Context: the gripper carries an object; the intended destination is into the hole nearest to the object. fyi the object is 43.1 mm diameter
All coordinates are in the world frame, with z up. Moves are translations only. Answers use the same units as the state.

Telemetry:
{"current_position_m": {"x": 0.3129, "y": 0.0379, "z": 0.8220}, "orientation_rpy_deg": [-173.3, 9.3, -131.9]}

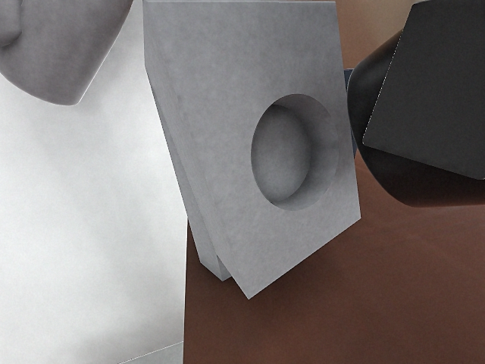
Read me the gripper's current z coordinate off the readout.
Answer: 0.8220
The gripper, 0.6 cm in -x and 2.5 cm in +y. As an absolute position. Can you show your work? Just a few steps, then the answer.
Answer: Now at {"x": 0.3129, "y": 0.0379, "z": 0.8220}
Move by {"x": -0.0060, "y": 0.0250, "z": 0.0000}
x: 0.3129 - 0.0060 = 0.3069
y: 0.0379 + 0.0250 = 0.0629
z: 0.8220 + 0.0000 = 0.8220
So: {"x": 0.3069, "y": 0.0629, "z": 0.8220}
